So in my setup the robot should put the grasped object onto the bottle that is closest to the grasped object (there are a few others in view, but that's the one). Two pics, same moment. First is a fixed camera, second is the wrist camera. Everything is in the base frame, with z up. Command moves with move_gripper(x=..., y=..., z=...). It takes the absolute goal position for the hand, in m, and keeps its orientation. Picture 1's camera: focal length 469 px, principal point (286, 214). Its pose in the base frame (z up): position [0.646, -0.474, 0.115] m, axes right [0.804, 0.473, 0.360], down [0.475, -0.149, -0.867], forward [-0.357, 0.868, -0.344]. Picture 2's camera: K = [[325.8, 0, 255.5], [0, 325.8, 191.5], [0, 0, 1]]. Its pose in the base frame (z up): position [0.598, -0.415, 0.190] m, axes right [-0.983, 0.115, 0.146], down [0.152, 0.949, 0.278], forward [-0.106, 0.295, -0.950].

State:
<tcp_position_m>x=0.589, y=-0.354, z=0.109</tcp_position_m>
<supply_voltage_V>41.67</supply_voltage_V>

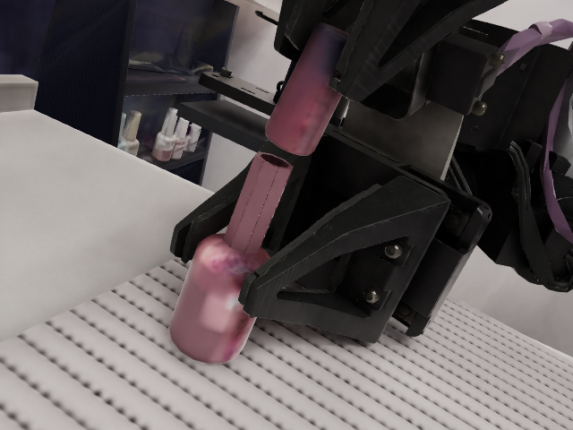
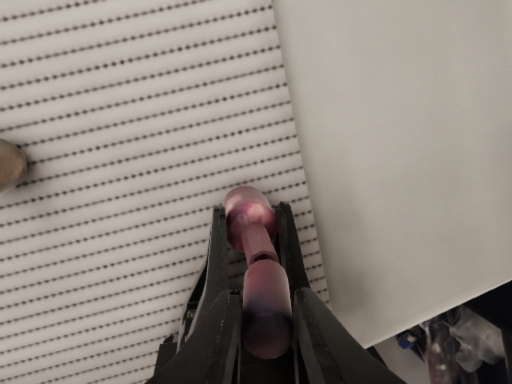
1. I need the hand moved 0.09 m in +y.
move_gripper(x=0.589, y=-0.264, z=0.109)
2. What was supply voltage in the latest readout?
41.67 V
